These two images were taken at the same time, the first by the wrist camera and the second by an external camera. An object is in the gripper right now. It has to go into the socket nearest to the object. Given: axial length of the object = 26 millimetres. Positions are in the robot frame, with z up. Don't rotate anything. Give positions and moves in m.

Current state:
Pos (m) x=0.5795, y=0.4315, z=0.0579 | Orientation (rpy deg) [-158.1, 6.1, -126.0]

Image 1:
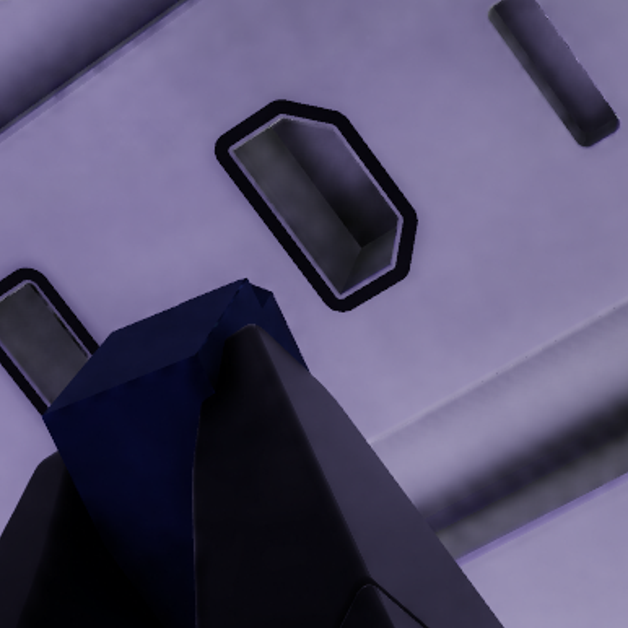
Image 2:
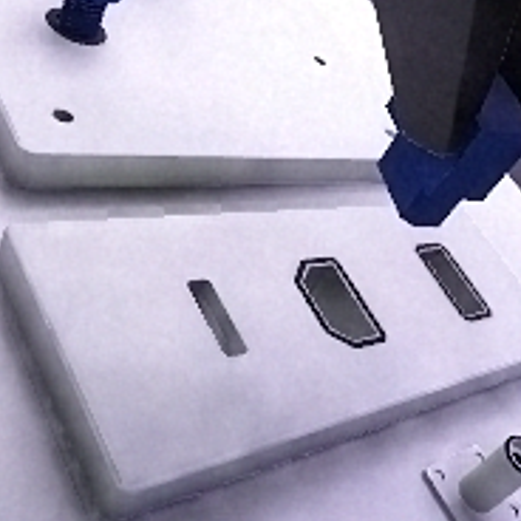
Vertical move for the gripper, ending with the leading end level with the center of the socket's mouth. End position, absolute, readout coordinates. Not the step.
x=0.5795, y=0.4315, z=0.0309
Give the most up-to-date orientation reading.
[-158.1, 6.1, -126.0]
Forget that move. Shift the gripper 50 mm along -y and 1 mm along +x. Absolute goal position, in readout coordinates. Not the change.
x=0.5805, y=0.3815, z=0.0579
